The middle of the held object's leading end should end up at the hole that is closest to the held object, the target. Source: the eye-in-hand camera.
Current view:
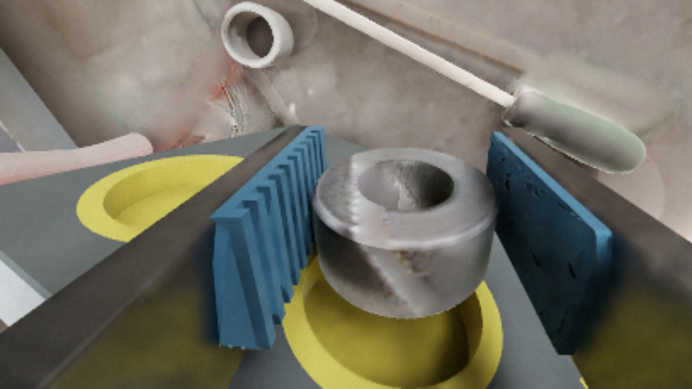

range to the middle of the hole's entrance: 7.7 cm
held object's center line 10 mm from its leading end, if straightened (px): (412, 208)
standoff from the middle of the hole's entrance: 0.0082 m
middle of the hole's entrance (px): (395, 286)
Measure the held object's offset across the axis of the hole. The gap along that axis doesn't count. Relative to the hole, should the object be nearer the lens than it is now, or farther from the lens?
Nearer
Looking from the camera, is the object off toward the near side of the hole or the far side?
Far side
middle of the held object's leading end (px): (403, 241)
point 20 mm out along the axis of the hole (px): (414, 217)
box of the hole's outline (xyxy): [303, 230, 482, 388]
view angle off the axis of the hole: 46.1°
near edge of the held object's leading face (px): (383, 318)
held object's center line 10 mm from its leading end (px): (404, 209)
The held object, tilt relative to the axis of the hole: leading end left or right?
right
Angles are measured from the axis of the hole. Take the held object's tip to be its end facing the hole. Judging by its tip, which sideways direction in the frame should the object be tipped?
Left
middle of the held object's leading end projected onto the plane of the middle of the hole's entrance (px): (396, 266)
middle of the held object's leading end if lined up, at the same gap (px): (402, 259)
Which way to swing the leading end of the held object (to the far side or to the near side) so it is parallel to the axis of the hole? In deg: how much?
6.3° to the near side
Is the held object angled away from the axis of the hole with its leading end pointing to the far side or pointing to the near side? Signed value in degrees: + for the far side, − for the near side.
6.3
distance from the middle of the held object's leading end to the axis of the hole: 0.0068 m
